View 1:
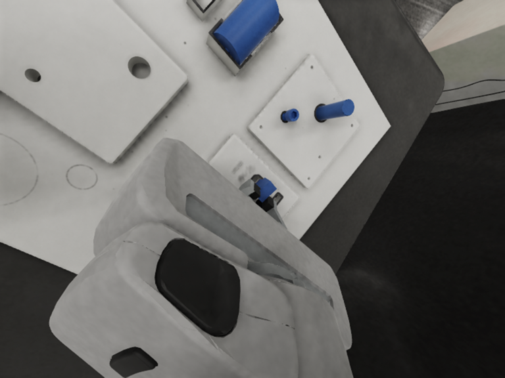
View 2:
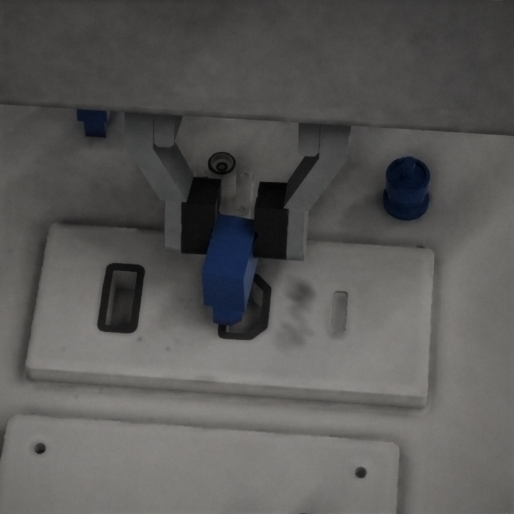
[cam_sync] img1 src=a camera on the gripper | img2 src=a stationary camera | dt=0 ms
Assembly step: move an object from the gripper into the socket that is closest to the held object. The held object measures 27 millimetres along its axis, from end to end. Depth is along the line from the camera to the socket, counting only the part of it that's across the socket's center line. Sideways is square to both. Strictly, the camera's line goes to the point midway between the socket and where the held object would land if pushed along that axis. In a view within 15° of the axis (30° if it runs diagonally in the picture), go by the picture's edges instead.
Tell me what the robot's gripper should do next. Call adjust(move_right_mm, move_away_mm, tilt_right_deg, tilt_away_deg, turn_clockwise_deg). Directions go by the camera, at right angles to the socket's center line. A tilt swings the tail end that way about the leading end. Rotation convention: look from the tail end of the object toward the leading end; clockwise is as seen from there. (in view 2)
adjust(3.5, 0.3, 0, -4, 0)
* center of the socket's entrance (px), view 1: (254, 183)
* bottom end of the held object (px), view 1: (257, 185)
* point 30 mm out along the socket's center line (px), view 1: (264, 188)
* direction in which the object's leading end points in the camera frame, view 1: [-0.29, -0.27, 0.92]
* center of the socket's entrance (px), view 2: (245, 305)
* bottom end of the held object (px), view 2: (232, 300)
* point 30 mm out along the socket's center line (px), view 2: (243, 250)
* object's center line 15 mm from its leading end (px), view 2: (231, 270)
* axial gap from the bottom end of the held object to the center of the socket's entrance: 0.34 cm
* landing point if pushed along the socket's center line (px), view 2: (233, 306)
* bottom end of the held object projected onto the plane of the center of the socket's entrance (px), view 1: (256, 184)
